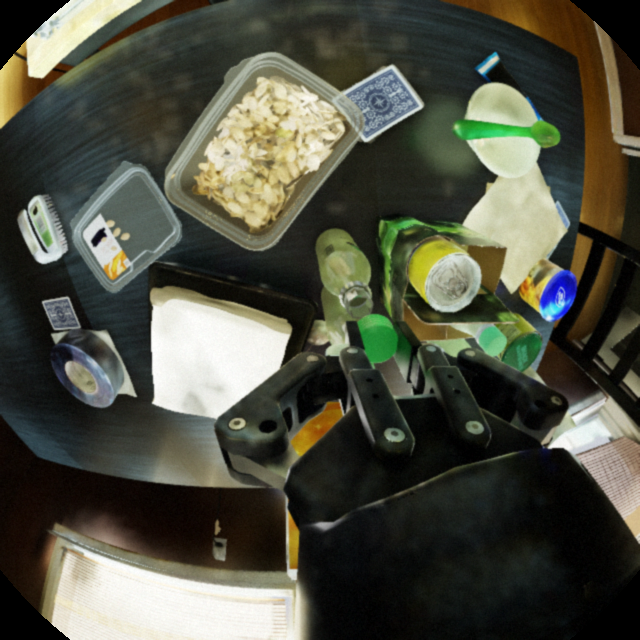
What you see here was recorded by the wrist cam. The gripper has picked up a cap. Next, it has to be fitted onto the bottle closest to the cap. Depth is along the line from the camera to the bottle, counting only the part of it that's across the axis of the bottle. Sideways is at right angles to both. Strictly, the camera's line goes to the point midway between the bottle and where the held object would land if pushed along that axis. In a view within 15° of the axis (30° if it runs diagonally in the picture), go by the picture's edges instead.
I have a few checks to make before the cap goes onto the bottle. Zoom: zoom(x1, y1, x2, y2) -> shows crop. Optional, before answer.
zoom(330, 280, 430, 380)
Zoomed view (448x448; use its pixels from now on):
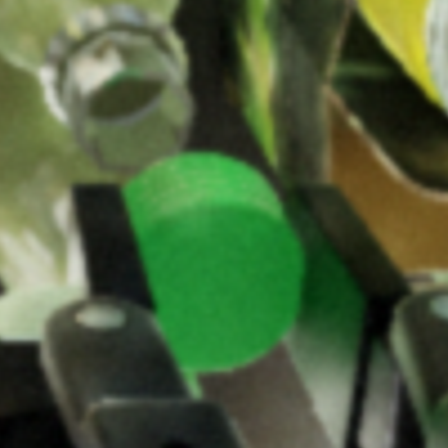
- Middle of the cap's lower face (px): [191, 232]
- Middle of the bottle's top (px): [135, 122]
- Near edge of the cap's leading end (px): [161, 156]
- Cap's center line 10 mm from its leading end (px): [204, 264]
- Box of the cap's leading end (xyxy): [103, 149, 278, 311]
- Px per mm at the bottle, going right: 6.1
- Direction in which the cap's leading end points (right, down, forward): [0.00, -0.39, 0.92]
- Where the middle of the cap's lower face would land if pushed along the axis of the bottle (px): [144, 118]
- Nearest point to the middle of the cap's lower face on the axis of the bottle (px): [181, 237]
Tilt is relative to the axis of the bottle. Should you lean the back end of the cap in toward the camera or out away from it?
away
